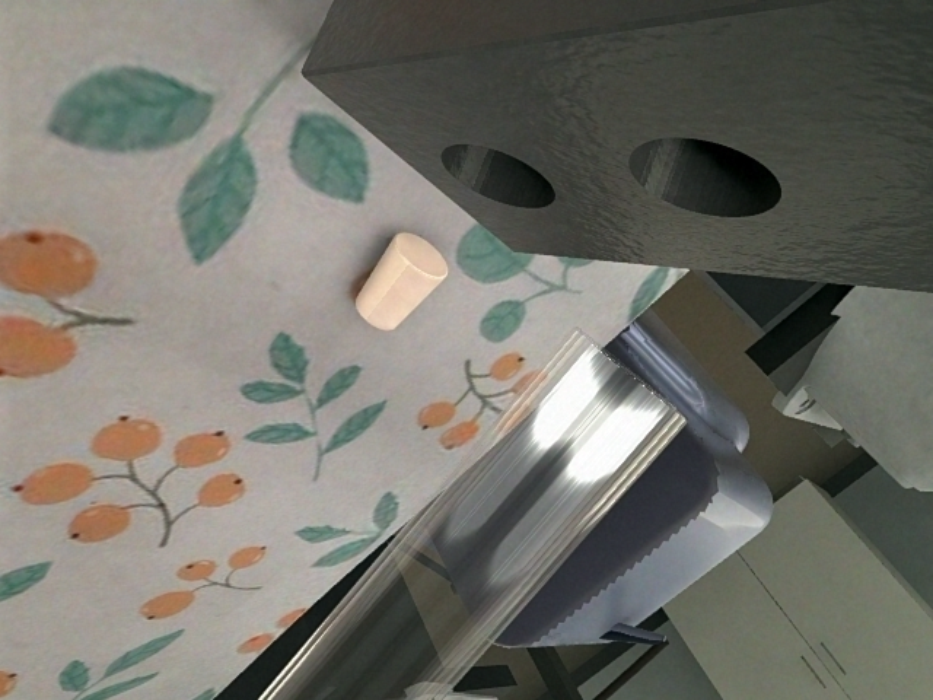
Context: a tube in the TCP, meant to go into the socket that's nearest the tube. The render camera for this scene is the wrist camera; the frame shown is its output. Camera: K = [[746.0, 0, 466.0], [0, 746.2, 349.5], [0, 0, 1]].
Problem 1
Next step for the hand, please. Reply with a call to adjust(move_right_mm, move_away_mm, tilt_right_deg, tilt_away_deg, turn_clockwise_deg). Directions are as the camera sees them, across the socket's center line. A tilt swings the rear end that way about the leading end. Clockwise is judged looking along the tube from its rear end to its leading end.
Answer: adjust(0.6, -3.0, 21, -11, 0)
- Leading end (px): (631, 371)
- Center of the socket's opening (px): (702, 180)
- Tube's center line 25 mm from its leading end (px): (512, 509)
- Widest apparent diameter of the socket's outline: 156 px
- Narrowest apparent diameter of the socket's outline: 72 px
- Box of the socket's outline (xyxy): [628, 137, 781, 217]
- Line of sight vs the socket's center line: 63°
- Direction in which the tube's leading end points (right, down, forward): [0.64, -0.77, -0.10]
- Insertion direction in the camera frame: [0.36, -0.92, 0.16]
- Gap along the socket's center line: 27.8 mm
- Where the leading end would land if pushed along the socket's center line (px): (695, 188)
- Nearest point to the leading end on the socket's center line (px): (637, 368)
